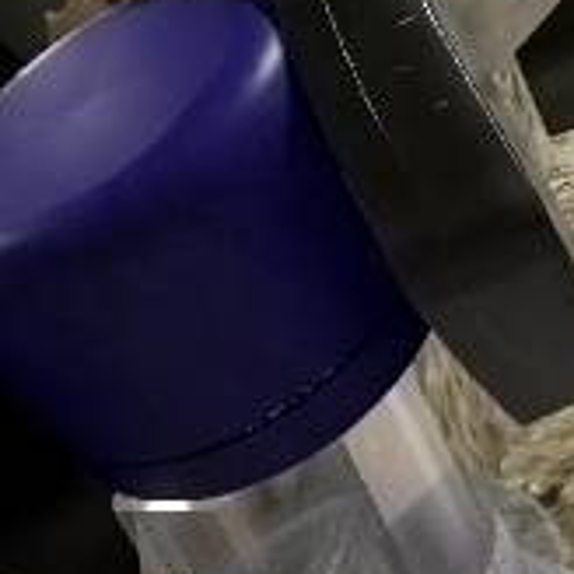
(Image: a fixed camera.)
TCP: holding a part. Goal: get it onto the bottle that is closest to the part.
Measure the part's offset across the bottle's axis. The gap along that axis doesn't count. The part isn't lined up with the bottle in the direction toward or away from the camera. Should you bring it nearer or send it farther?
Farther
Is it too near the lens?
Yes
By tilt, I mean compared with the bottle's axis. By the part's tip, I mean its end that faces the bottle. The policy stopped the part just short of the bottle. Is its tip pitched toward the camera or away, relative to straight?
Its tip is pitched away from the camera.
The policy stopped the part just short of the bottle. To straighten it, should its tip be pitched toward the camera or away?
Its tip should be pitched toward the camera.
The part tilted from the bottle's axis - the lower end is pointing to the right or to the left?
Right
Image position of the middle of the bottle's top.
(246, 410)
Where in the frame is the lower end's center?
(251, 330)
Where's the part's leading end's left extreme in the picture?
(79, 448)
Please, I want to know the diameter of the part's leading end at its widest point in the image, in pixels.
430 px
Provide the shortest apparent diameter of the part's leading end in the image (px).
246 px
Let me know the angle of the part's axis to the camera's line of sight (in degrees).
55°
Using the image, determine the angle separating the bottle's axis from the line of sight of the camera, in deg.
66°
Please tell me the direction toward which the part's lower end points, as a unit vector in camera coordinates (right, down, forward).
[0.53, 0.65, 0.54]
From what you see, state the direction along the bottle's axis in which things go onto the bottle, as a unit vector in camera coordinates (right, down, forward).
[0.46, 0.83, 0.32]
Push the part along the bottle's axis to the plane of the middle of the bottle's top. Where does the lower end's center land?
(287, 398)
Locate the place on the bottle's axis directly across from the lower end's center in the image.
(210, 344)
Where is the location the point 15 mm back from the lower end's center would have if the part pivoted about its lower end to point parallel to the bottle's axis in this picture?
(150, 138)
